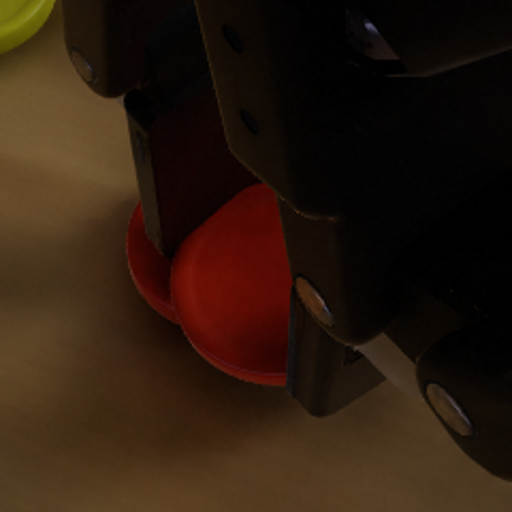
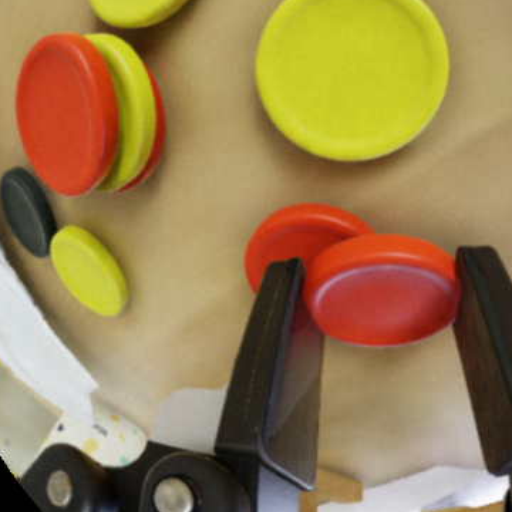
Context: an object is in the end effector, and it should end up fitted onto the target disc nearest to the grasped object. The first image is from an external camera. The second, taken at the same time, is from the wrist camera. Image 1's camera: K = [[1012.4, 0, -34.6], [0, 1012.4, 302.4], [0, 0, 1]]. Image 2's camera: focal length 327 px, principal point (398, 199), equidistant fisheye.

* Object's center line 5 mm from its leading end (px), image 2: (383, 309)
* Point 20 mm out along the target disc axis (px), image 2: (298, 356)
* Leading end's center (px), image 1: (279, 287)
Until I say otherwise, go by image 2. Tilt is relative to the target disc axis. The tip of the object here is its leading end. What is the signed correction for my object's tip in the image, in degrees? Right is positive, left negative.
2°
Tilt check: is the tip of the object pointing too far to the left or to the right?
left
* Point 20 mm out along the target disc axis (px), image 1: (223, 161)
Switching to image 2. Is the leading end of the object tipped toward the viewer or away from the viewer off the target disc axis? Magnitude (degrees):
Toward, 11°
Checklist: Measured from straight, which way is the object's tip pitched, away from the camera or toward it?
The tip is pitched 11° toward the camera.
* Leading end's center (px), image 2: (382, 288)
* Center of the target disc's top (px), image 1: (223, 234)
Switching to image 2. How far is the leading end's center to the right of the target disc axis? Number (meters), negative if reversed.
0.014
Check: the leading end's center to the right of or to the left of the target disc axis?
Right
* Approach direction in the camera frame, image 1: [0.22, 0.47, 0.85]
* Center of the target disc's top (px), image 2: (313, 280)
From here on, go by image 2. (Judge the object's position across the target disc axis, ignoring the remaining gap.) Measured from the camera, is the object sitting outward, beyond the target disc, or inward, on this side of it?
Inward
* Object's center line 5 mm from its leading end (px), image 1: (276, 275)
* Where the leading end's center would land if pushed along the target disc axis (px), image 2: (382, 278)
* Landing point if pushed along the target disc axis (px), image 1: (278, 297)
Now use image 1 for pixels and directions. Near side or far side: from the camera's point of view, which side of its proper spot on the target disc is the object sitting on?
Near side
